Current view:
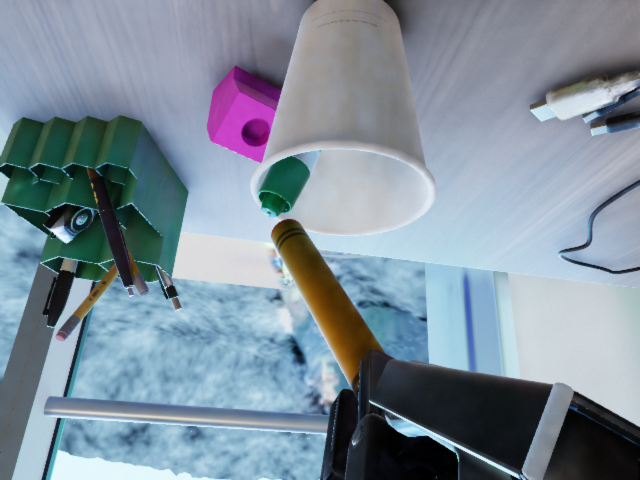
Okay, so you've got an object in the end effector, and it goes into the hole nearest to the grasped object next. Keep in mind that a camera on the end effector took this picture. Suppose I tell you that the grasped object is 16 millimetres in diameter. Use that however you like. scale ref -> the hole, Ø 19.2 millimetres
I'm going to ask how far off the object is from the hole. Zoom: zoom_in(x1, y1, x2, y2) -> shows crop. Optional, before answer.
zoom_in(130, 0, 430, 300)
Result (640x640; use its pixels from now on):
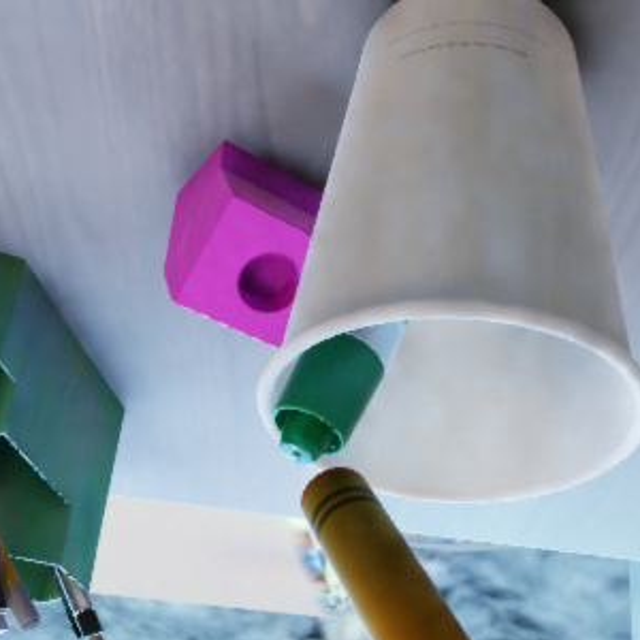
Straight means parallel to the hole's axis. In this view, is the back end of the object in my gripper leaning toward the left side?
No
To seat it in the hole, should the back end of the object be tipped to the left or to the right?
left
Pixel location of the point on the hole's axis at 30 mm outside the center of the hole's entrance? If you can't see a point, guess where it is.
(292, 331)
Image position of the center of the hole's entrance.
(269, 283)
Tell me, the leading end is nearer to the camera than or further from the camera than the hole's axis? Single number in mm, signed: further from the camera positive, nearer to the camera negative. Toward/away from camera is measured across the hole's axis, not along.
0
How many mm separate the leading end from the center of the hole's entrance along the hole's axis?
102 mm
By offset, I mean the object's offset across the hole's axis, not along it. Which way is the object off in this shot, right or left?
It's off to the left.
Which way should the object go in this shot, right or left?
It should go right.
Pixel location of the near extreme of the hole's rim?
(257, 255)
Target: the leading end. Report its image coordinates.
(333, 496)
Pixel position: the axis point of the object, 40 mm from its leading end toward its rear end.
(398, 605)
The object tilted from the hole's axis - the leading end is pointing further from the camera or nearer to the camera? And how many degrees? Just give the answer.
further, 2 degrees
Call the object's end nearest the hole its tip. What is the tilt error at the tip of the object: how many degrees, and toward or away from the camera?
2° away from the camera
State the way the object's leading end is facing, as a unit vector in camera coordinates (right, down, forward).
[-0.37, -0.54, 0.76]
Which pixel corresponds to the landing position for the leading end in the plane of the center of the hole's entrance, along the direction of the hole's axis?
(248, 293)
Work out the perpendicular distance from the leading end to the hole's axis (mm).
7 mm
